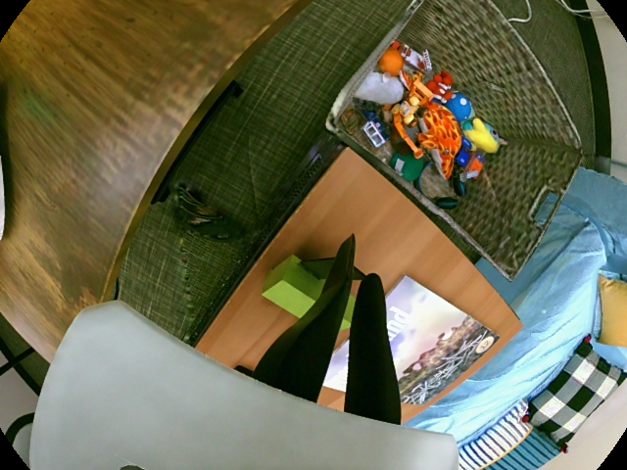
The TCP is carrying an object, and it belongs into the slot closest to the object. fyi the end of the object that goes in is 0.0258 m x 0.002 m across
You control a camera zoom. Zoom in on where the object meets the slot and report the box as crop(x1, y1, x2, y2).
crop(270, 190, 390, 310)
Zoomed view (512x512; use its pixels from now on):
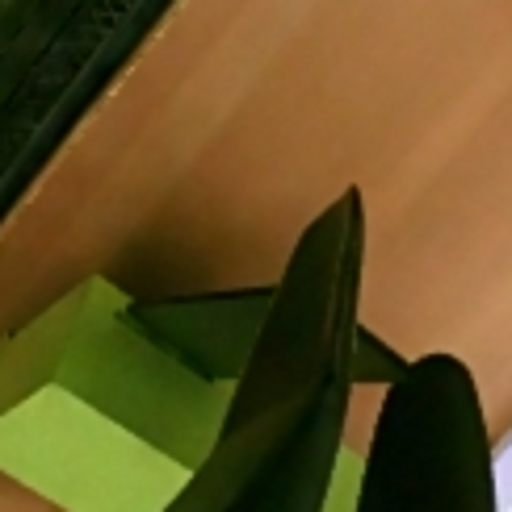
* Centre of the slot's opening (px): (165, 347)
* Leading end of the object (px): (172, 341)
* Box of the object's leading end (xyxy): [121, 302, 221, 379]
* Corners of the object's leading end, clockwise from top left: (126, 302), (221, 370), (216, 379), (121, 310)
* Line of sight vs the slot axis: 45.7°
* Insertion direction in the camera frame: [-0.61, 0.49, 0.62]
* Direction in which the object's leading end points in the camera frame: [-0.44, 0.14, 0.89]
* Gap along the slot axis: 2.0 mm
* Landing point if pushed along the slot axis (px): (166, 345)
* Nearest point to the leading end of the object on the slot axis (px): (171, 343)

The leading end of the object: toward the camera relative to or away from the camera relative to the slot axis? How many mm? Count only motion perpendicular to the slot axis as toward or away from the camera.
0.5 mm away

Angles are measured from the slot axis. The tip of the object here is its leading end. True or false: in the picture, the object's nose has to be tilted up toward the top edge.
False

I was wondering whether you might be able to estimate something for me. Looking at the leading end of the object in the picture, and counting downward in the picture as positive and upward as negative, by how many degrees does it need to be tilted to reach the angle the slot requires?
+13.1°

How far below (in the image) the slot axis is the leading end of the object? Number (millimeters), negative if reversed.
-0.4

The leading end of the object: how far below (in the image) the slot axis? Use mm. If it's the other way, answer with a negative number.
-0.4

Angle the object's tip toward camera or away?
toward

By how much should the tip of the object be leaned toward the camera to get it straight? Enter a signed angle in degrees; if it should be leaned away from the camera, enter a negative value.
24.2°
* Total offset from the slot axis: 0.6 mm
